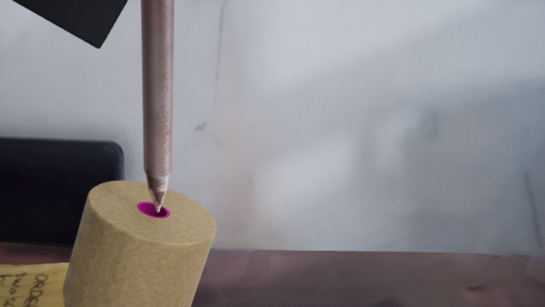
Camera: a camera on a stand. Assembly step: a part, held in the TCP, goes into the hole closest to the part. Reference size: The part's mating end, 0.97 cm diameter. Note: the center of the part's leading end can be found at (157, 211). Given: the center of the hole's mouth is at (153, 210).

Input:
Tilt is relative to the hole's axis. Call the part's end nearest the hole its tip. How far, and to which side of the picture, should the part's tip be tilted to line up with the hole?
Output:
12° to the left
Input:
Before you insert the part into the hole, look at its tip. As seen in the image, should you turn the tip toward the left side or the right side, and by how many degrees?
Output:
The left side, 12 degrees
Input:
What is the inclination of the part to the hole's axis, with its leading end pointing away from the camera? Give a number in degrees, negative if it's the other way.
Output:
+21
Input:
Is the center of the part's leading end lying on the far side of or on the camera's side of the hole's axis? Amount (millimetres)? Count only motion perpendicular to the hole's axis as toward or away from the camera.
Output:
Camera's side, 7.8 mm
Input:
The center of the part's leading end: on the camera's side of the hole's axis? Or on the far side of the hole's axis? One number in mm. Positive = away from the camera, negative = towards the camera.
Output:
-7.8
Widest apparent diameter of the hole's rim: 28 px
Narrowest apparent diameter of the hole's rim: 11 px
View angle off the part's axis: 46°
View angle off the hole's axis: 66°
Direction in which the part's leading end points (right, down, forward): [-0.10, 0.77, 0.64]
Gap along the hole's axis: 3.4 mm
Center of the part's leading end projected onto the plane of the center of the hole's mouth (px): (155, 219)
